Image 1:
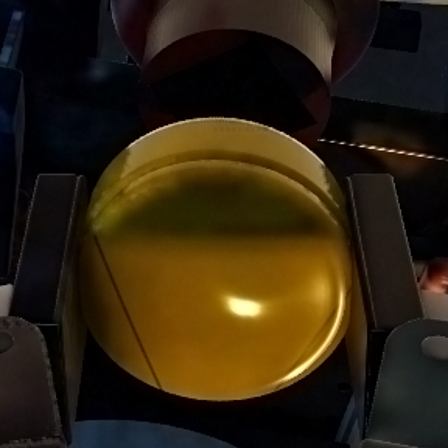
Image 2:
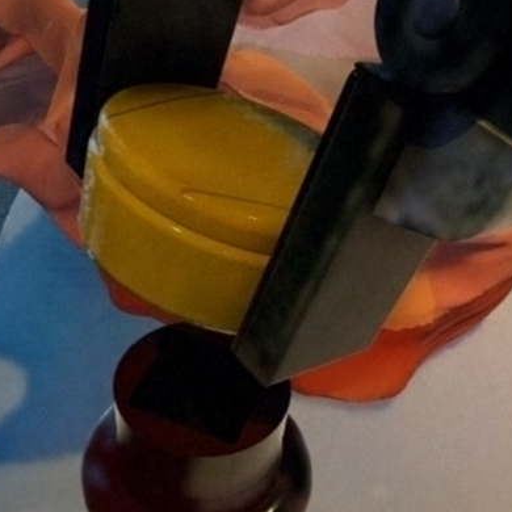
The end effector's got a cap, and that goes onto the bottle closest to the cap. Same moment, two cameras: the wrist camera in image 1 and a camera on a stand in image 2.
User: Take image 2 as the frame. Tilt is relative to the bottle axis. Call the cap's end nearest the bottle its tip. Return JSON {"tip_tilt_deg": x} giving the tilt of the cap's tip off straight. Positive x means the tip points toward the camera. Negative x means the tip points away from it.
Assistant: {"tip_tilt_deg": 7}
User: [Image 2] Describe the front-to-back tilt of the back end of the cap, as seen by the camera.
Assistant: Leaning away from the camera
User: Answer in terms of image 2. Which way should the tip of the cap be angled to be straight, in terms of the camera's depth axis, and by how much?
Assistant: Away from the camera, 7°
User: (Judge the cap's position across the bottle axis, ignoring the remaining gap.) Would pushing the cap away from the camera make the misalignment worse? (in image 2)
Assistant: Yes
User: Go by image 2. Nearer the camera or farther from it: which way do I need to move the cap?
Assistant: Nearer the camera.
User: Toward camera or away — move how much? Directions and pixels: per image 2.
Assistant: 0.6 mm toward the camera.
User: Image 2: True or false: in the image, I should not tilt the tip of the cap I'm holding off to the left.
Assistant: True
